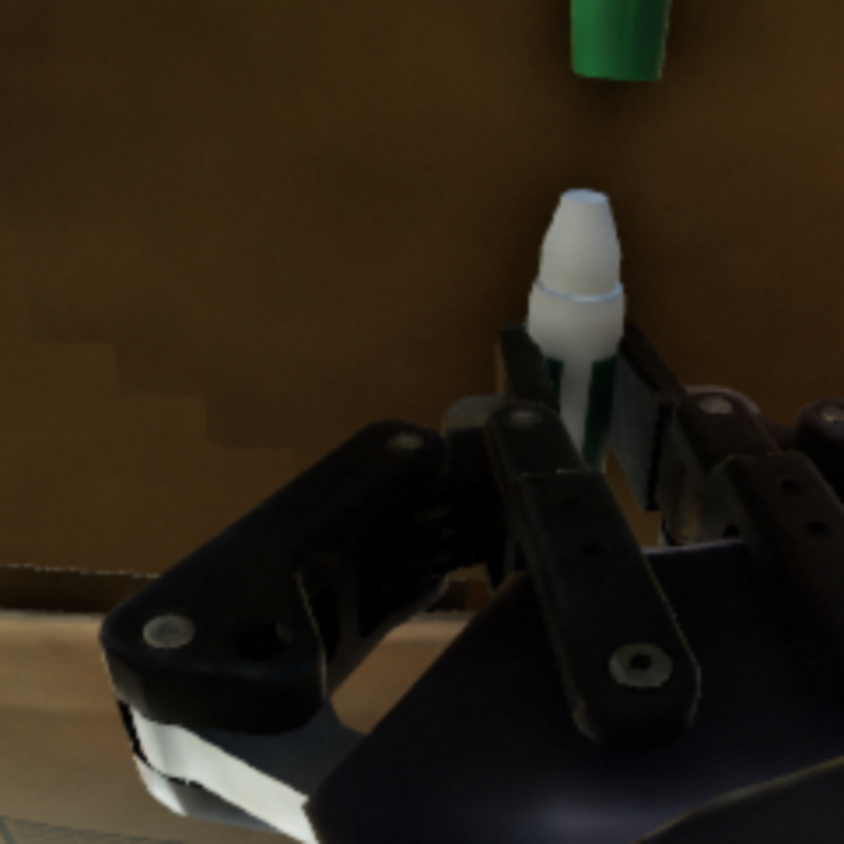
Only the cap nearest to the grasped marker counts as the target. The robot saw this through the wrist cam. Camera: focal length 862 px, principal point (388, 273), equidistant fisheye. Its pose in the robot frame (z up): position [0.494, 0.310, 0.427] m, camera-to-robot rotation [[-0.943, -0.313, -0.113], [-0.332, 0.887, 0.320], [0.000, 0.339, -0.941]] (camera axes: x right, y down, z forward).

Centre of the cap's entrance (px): (616, 74)
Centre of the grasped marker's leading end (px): (585, 196)
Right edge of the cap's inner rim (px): (656, 77)
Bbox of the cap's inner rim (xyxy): [577, 69, 656, 79]
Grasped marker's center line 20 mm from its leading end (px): (577, 300)
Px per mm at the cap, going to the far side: 0.6
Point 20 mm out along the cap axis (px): (609, 180)
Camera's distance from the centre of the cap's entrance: 16.0 cm
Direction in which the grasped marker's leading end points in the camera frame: [0.00, -0.93, -0.36]
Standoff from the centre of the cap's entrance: 21 mm
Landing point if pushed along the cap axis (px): (592, 78)
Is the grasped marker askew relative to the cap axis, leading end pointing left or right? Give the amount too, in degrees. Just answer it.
Left, 0.4 degrees
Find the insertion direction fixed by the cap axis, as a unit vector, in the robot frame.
[0.32, -0.95, 0.00]
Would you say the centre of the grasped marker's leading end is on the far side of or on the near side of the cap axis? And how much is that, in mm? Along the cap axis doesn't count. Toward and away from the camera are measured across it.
Hard to tell from this view: somewhere between 14 mm to the near side and 12 mm to the far side. I'd look again from closer, or from another side.
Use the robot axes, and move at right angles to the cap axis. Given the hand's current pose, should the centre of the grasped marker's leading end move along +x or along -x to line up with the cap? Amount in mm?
-x, 6 mm
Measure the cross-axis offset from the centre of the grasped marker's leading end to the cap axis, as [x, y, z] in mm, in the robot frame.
[-6.1, -2.1, -8.1]
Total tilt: 1.6 degrees
